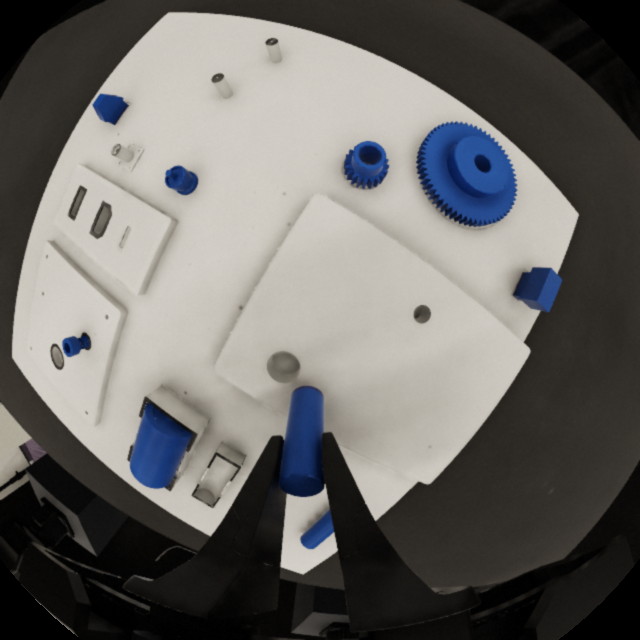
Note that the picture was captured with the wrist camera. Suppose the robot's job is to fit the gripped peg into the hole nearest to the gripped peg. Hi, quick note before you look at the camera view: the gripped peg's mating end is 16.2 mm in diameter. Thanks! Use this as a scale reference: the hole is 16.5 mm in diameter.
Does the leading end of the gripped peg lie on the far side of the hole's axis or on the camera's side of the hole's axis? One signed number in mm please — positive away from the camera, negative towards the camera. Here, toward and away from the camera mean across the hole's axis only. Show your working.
Leading end at [307, 398], hole at [283, 367]
Gap along the axis ≈ 6.9 mm
Pushed straight in, it lands at [308, 392]
Its miss has a component of 15.6 px away from the camera
Scale that way ≈ 1.83 px/mm
Offset = 15.6 / 1.83 = 8.5 mm
Answer: 8.5

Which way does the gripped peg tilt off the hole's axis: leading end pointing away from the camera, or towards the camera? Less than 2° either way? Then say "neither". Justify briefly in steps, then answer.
If it were straight, the gripped peg would be seen about 26° from end-on
It's seen about 40° from end-on
Its back end leans 40 - 26 = 14° away from the camera, so its leading end points towards the camera
Answer: towards

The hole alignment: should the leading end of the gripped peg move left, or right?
left
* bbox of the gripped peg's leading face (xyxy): [290, 385, 324, 410]
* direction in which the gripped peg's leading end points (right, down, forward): [0.01, -0.40, 0.91]
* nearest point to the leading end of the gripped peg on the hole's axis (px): [280, 372]
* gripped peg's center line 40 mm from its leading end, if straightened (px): [298, 445]
